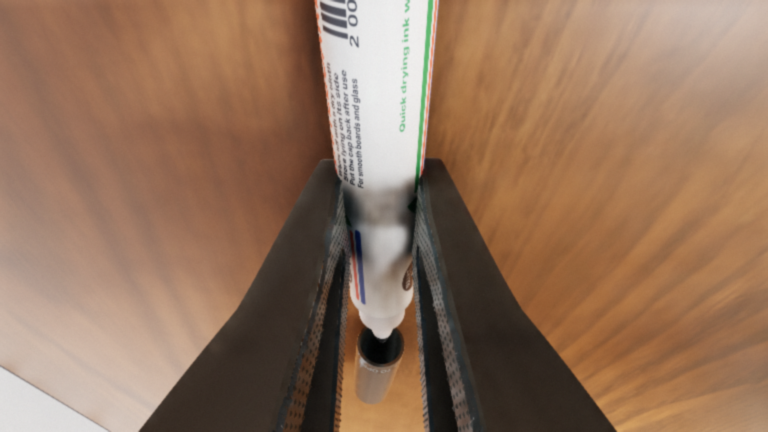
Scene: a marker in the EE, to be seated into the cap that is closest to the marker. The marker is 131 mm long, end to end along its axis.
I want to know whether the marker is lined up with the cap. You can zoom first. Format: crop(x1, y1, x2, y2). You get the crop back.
crop(350, 280, 460, 390)
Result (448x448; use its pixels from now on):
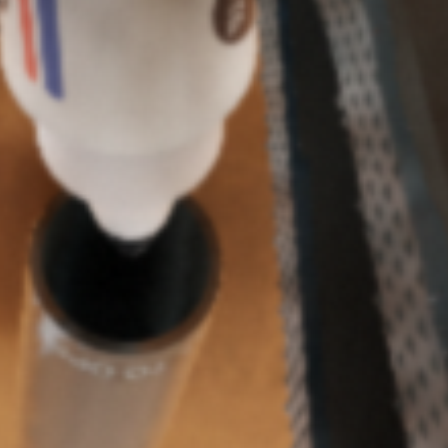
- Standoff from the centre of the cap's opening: 5.9 mm
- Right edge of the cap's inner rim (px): (209, 278)
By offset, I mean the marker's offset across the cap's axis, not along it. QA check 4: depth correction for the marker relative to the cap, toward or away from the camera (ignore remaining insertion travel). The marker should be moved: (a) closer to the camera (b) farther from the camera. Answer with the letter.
b
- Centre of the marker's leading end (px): (132, 243)
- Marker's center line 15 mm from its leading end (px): (130, 142)
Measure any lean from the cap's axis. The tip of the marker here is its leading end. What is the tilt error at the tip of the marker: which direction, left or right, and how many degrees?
Right, 6°
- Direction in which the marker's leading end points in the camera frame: [0.00, 0.69, 0.72]
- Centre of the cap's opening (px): (126, 257)
